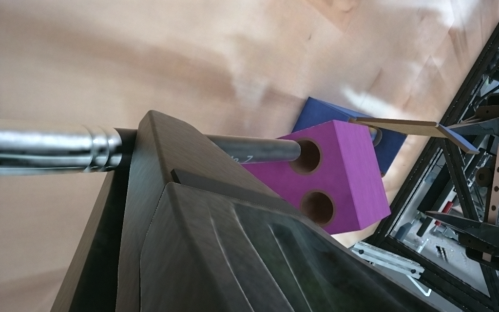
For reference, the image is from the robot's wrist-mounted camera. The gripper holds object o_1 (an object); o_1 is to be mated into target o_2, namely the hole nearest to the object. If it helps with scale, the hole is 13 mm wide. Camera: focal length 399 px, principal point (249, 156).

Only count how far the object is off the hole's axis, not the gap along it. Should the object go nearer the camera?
No
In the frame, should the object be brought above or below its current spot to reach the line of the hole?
Below
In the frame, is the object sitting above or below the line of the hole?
Above
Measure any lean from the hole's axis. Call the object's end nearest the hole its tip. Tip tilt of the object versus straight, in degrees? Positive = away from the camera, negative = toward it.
+2°
